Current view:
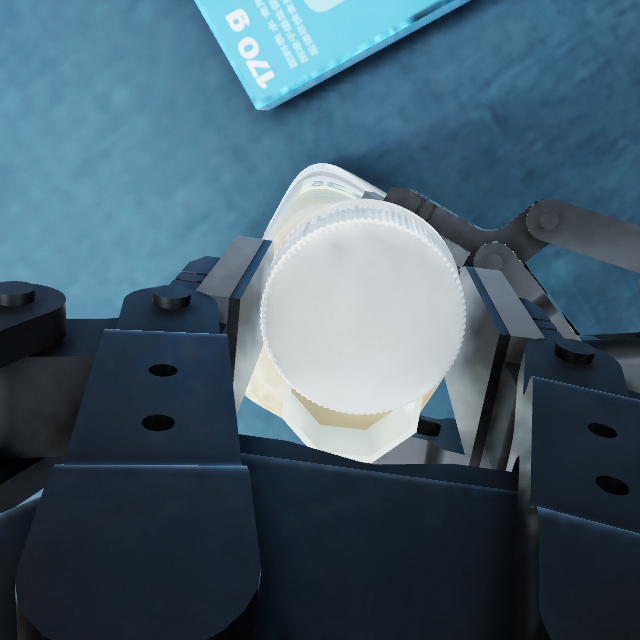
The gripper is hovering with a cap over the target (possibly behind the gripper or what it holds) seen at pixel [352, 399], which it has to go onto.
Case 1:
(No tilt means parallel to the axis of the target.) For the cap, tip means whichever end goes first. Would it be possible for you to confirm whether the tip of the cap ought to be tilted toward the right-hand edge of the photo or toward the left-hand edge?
It ought to be tilted toward the left-hand edge.

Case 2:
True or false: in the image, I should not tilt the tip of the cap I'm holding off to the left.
False

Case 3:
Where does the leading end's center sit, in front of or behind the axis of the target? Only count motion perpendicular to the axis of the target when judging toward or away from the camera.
In front

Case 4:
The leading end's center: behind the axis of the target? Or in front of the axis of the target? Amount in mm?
In front, 23.8 mm

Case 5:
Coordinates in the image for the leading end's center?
(362, 294)

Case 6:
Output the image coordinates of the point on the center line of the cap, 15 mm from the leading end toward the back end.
(362, 317)

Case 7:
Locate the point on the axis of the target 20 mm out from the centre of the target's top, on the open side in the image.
(356, 444)

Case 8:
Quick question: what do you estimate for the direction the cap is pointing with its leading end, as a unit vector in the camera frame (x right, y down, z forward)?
[0.06, -0.30, 0.95]

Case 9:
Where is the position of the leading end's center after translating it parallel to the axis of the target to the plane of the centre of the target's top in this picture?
(361, 287)
